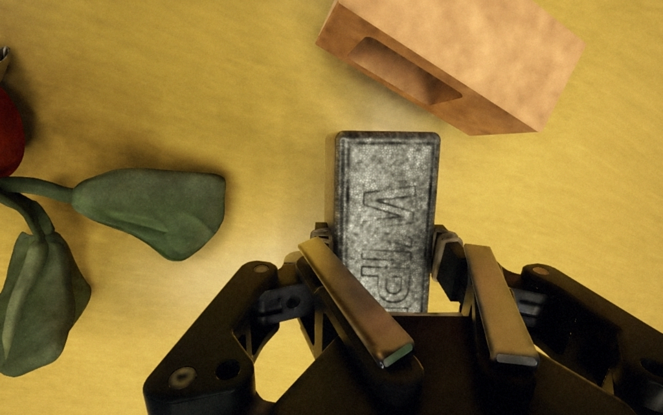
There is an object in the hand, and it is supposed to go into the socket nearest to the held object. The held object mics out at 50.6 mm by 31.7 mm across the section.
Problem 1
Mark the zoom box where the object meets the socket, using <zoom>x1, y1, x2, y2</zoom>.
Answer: <zoom>210, 0, 590, 380</zoom>
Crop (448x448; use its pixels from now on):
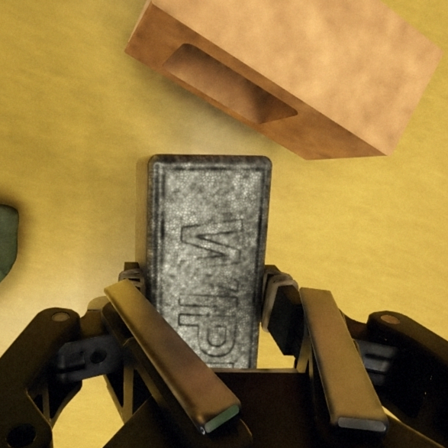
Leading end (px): [200, 155]
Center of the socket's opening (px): [227, 88]
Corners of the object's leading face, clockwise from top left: [137, 155], [151, 153], [273, 154], [239, 156]
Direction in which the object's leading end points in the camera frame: [0.01, -0.98, -0.20]
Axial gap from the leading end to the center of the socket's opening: 28.2 mm
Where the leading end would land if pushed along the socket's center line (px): [231, 90]
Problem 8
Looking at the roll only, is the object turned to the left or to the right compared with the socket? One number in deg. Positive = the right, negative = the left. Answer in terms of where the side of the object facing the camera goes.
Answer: -1
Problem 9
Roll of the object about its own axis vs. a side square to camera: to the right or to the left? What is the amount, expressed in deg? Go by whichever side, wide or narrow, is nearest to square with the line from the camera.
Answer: Right, 20°
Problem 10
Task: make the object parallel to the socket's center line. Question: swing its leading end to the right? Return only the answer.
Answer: Yes
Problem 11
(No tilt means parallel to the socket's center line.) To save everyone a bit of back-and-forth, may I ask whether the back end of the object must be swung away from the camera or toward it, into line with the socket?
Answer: Toward
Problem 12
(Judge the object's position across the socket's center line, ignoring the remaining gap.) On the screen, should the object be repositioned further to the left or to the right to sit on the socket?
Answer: It should be repositioned further to the left.
